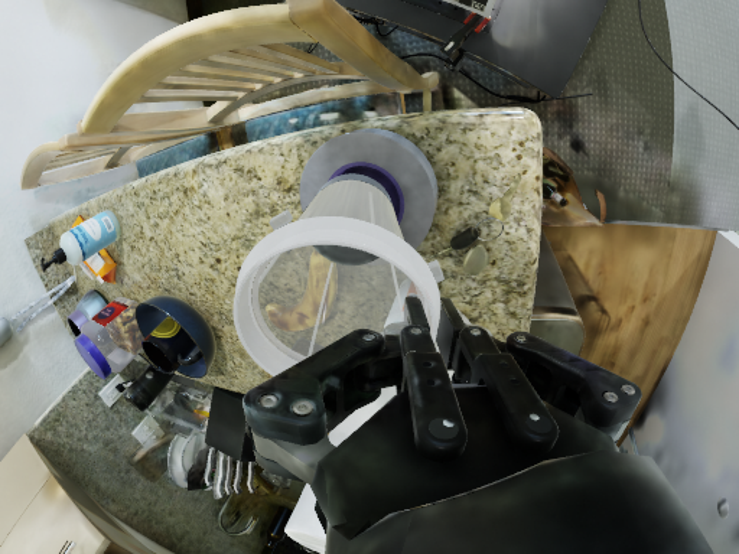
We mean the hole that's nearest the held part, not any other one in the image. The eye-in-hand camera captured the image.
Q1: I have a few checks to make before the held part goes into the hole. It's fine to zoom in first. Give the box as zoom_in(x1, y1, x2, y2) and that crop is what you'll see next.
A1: zoom_in(140, 100, 450, 410)
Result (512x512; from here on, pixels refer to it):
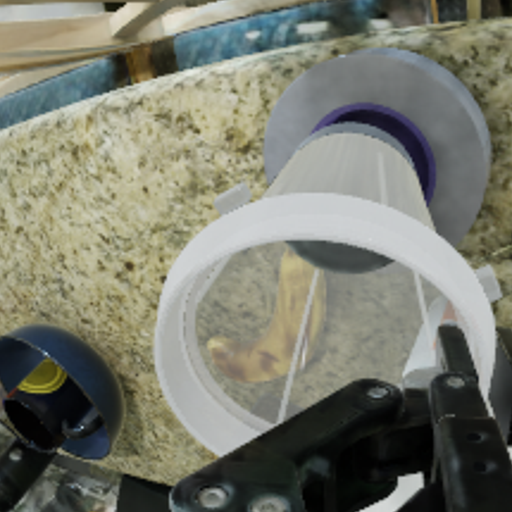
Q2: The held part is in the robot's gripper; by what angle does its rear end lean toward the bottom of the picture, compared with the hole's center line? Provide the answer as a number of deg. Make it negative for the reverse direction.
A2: 1
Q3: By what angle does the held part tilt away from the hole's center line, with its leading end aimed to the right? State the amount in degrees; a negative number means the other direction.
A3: -16
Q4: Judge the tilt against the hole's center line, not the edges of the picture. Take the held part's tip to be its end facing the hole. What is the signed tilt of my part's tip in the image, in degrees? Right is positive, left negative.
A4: -16°
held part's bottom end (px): [351, 185]
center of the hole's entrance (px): [367, 170]
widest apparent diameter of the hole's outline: 124 px
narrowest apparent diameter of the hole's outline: 112 px
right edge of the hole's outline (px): [429, 176]
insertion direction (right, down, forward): [0.28, -0.50, 0.82]
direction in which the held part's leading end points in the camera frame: [0.01, -0.53, 0.85]
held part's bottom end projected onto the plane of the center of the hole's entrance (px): [371, 165]
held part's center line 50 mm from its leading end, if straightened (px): [316, 221]
